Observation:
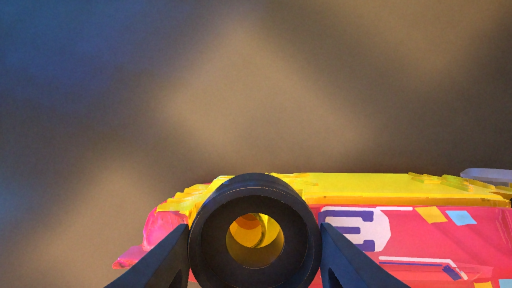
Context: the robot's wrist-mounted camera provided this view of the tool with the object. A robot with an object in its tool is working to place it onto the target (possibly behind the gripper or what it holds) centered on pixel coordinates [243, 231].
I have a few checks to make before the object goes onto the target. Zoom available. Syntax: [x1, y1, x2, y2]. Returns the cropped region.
[180, 128, 340, 288]
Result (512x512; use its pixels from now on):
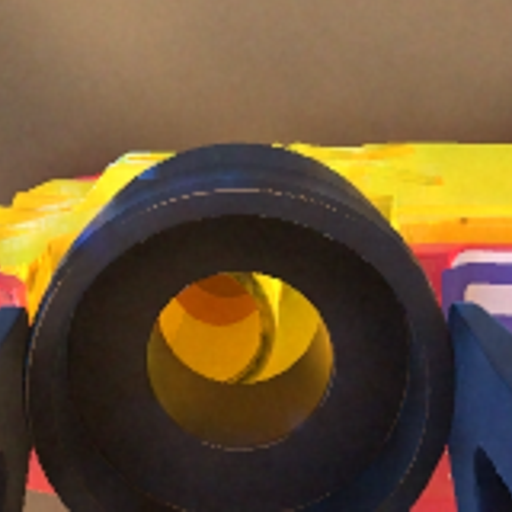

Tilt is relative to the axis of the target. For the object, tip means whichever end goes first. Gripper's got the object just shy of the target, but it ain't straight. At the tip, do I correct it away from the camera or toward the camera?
Away

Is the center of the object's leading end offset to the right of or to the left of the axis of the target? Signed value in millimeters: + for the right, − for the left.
4

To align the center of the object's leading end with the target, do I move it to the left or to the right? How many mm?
left, 4 mm

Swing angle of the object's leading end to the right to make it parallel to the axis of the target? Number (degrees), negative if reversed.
5

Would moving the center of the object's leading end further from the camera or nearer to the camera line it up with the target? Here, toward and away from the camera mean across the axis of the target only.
further

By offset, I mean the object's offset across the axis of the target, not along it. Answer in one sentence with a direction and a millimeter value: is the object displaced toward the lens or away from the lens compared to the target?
It is displaced 6 mm toward the lens.

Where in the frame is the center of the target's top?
[202, 329]

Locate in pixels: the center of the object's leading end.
[239, 305]

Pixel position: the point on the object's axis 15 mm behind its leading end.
[239, 360]

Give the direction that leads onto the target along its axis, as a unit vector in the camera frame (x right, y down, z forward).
[0.06, -0.03, 1.00]

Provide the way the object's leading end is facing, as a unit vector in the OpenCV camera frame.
[-0.01, -0.15, 0.99]

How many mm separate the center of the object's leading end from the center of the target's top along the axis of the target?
4 mm

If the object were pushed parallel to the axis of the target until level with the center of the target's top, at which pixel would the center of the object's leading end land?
[241, 296]

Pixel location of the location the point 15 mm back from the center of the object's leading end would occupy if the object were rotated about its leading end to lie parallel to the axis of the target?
[230, 344]
